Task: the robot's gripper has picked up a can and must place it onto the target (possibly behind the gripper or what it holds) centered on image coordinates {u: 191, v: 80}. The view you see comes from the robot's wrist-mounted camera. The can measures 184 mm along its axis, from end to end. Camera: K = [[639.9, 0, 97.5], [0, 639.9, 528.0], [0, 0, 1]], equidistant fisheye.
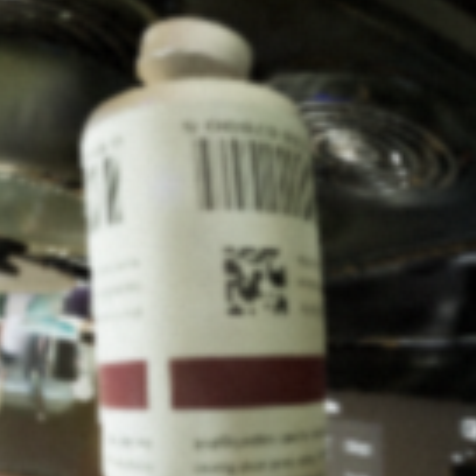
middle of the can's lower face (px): (192,119)
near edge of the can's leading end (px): (204,76)
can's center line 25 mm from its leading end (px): (201,216)
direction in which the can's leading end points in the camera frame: [-0.07, -0.97, -0.25]
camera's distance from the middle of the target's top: 16.2 cm
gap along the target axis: 8 mm
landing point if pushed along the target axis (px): (198,90)
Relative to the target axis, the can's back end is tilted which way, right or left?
right
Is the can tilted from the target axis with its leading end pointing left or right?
left
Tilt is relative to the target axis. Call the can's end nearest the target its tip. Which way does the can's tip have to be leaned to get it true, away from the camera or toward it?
Away
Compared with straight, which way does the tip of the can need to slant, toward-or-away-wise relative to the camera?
Away from the camera
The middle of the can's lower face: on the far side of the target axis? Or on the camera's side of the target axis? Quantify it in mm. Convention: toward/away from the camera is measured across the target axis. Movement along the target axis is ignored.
5 mm to the far side
